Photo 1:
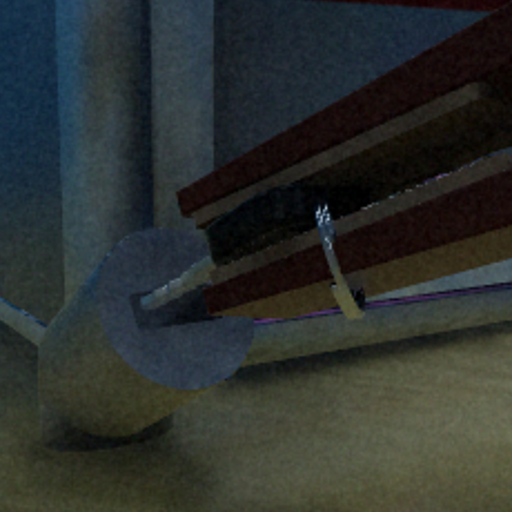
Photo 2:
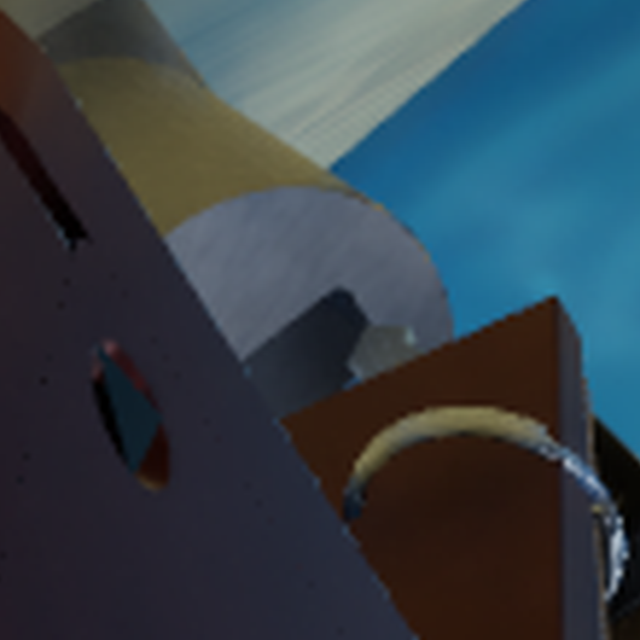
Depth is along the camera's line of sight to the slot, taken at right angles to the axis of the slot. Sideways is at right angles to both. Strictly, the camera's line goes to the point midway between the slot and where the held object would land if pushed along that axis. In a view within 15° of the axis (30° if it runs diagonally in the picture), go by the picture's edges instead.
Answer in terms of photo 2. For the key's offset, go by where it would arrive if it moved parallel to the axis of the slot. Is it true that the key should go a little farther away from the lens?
No
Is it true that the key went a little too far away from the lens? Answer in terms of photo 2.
Yes
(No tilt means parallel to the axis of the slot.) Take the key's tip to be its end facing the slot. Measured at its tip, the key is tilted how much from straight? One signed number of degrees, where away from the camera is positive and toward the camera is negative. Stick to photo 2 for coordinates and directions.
+7°
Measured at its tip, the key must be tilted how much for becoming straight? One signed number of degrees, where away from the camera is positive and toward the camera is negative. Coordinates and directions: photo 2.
-7°
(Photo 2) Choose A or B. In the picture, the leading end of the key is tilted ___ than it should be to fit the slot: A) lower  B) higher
B
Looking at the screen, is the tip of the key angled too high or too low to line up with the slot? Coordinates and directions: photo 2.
Too high
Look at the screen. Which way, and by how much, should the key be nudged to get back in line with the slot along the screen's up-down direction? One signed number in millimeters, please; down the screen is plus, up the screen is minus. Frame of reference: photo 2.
+7.6 mm
